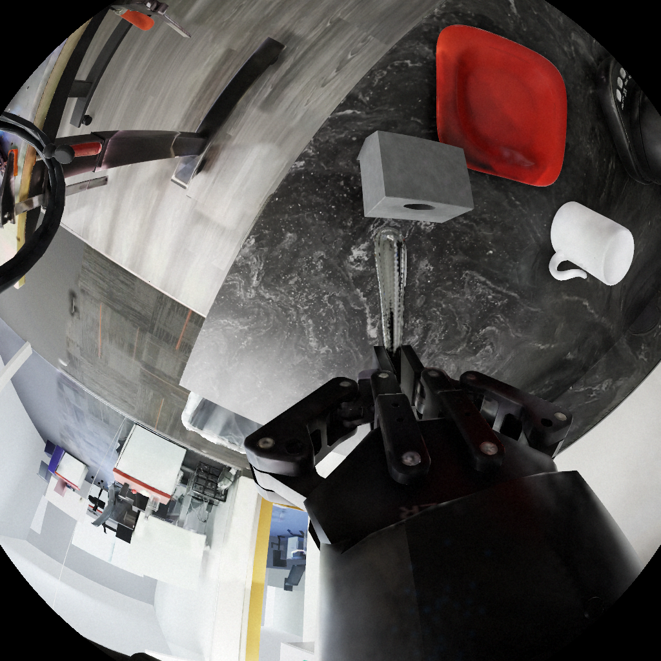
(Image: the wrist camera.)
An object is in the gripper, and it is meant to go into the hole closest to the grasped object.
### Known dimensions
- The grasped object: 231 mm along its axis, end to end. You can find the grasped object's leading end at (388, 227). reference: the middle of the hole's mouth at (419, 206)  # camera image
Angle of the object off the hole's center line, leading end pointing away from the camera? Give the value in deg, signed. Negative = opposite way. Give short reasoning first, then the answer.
If it were straight, the object would be seen about 76° from end-on
It's seen about 68° from end-on
Its rear end leans 76 - 68 = 8° nearer to the camera, so its leading end points further from the camera
Answer: +8
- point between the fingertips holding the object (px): (391, 360)
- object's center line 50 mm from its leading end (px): (392, 303)
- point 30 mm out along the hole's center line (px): (424, 250)
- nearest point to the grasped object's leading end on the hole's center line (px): (422, 227)
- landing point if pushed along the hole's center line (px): (386, 207)
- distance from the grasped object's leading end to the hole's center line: 22.1 mm
